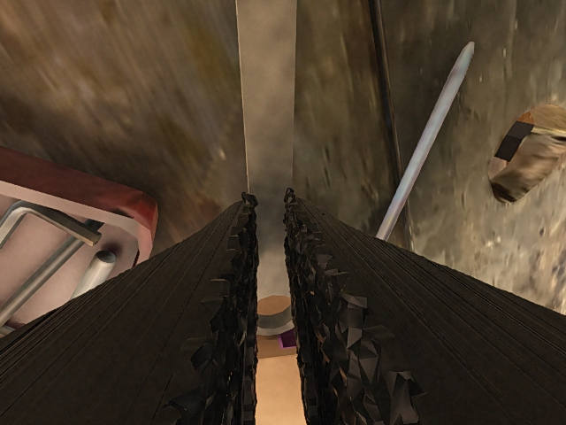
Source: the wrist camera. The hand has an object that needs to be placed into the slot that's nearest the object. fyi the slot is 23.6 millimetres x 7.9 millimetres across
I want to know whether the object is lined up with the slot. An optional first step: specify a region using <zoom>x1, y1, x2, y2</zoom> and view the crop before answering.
<zoom>150, 90, 460, 400</zoom>
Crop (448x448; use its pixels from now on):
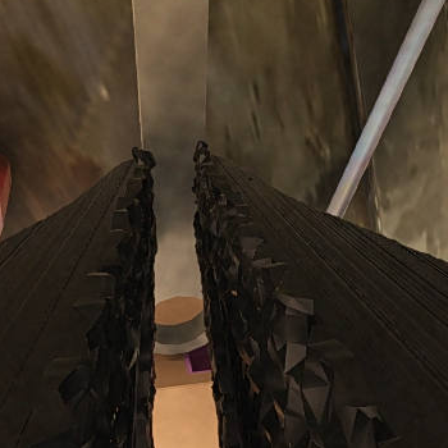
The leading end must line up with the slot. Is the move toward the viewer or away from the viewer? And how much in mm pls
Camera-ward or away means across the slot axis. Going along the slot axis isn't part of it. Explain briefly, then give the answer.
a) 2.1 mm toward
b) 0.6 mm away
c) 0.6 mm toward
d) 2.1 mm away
Leading end at (176, 343), slot at (237, 352)
Gap along the axis ≈ 2.7 mm
Pushed straight in, it lands at (176, 351)
Its miss has a component of 6.9 px toward the viewer
Scale that way ≈ 3.29 px/mm
Offset = 6.9 / 3.29 = 2.1 mm
=> d
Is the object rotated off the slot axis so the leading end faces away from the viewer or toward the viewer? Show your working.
Leading end at (176, 343)
50 mm back along its center line: (173, 158)
If it were straight, that would be at (189, 148)
The difference has a component of 9.9 px toward the viewer
At about 2.27 px/mm, that's 9.9 / 2.27 = 4.4 mm
Its rear end leans asin(4.4 / 50) = 5° that way, so its leading end points away from the viewer
=> Away
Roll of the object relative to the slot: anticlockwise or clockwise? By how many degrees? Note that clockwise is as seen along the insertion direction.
Clockwise, 1°
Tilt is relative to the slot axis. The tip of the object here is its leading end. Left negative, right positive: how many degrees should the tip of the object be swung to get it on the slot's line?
-3°
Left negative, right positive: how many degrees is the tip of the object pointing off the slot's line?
3°
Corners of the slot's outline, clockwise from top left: (186, 345), (277, 335), (289, 360), (192, 372)
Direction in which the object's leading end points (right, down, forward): [-0.01, 0.85, 0.52]
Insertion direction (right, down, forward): [-0.06, 0.89, 0.45]
